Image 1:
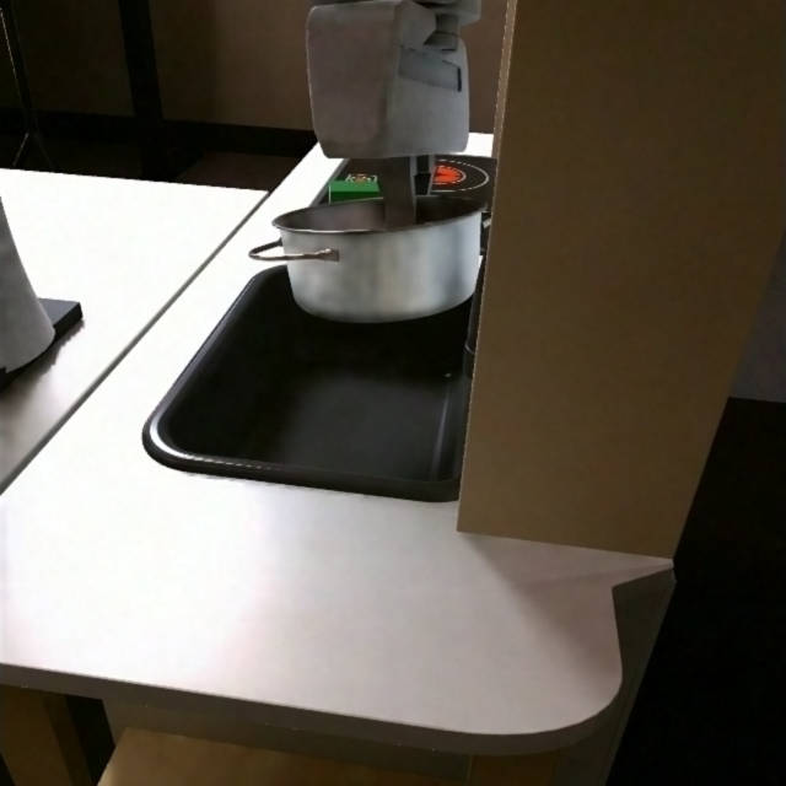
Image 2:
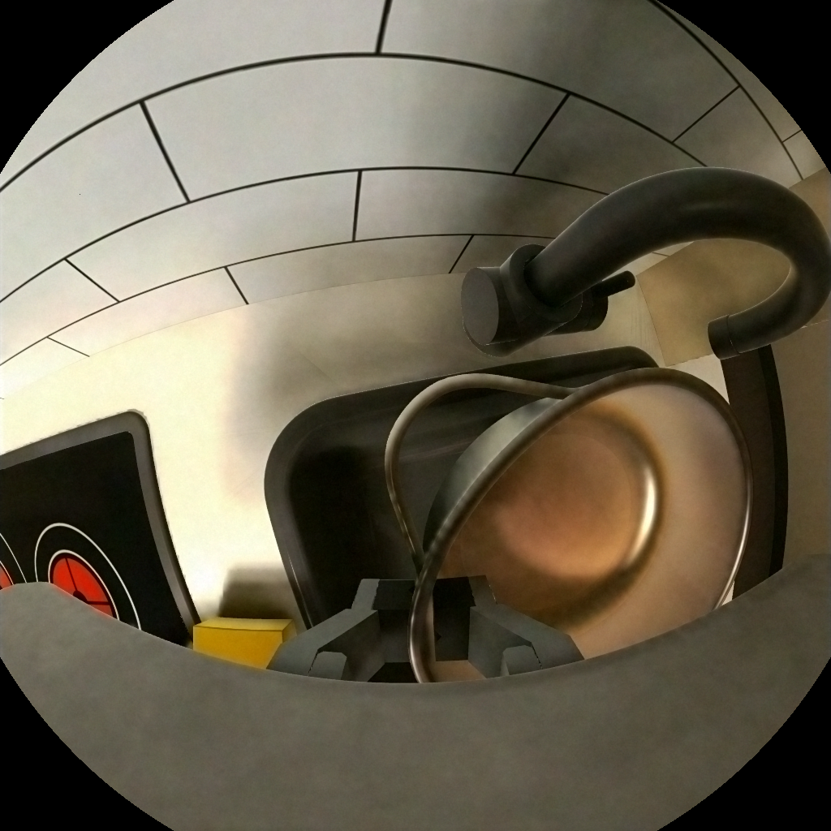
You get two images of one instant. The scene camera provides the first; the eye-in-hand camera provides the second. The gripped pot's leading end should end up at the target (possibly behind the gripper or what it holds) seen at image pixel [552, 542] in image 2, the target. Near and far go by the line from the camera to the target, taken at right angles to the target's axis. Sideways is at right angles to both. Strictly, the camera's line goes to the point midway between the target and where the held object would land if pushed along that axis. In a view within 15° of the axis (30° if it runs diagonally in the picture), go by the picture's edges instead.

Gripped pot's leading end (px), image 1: (387, 301)
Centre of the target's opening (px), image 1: (352, 349)
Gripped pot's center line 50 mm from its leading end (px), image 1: (379, 216)
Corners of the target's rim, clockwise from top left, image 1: (273, 262), (493, 283), (480, 488), (142, 447)
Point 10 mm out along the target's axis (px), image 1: (352, 334)
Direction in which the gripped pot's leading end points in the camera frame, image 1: [0.08, 0.92, 0.37]
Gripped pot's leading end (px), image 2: (555, 530)
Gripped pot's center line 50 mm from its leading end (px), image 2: (629, 594)
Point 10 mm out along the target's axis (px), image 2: (564, 546)
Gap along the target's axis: 26.4 mm
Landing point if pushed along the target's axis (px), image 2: (522, 518)
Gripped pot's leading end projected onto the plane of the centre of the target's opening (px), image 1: (385, 341)
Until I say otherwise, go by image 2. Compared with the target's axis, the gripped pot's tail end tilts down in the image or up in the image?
Down
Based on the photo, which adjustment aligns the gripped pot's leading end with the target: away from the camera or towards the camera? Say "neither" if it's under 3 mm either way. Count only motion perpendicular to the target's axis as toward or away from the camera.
Away
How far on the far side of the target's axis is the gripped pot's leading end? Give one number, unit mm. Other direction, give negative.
-22.0
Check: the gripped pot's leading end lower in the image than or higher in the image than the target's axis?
Higher
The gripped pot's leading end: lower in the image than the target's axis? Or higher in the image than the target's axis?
Higher
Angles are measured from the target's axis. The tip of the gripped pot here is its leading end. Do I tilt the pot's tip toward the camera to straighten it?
Yes.
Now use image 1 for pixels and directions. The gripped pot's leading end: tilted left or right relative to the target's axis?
Right
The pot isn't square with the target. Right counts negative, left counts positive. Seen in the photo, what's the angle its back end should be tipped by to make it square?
-6.5°
